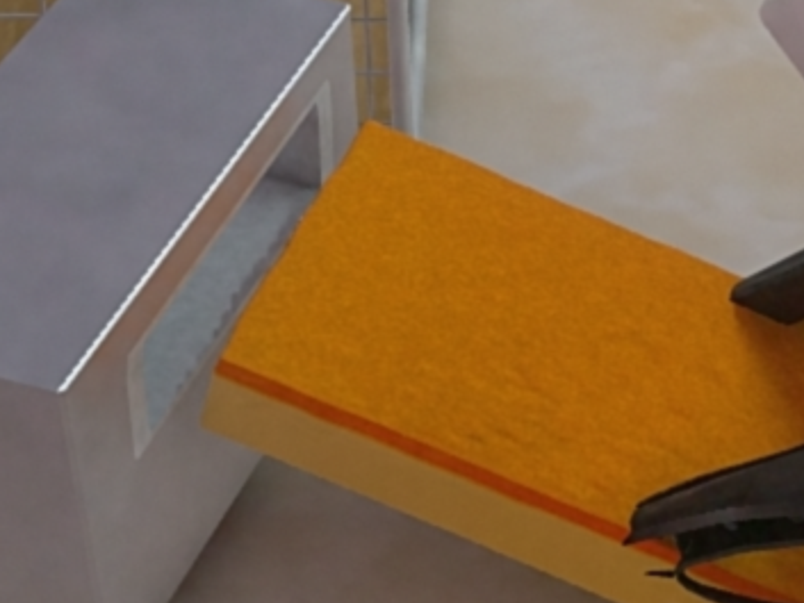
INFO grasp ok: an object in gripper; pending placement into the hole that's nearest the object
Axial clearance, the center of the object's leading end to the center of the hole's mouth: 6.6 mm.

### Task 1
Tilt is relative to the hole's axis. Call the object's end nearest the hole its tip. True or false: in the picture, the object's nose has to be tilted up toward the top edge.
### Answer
False

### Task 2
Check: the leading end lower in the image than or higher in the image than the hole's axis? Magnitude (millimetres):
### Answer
1 mm higher

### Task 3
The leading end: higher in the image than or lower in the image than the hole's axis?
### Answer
higher

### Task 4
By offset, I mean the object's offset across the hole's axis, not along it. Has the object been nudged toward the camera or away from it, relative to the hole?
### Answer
Away from it

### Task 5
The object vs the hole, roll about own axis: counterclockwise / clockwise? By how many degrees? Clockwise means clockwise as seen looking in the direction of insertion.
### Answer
1° counterclockwise

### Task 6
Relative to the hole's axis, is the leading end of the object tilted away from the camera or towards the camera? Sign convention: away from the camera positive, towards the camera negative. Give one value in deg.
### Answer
-11

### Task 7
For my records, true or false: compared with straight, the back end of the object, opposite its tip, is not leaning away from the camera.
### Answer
False

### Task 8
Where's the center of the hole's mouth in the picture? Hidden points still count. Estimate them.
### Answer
(237, 260)

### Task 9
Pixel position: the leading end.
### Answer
(283, 265)

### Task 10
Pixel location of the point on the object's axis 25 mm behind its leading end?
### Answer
(412, 320)

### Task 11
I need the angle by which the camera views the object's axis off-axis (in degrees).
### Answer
81

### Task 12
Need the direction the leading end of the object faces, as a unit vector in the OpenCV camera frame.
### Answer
[-0.92, -0.39, -0.03]

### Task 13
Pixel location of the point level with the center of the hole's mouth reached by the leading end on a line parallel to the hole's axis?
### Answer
(249, 257)

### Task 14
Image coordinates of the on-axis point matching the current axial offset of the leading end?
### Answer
(271, 268)

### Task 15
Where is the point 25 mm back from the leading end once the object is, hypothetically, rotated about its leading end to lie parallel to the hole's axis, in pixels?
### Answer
(414, 297)

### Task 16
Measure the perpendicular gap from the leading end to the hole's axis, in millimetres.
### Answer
5
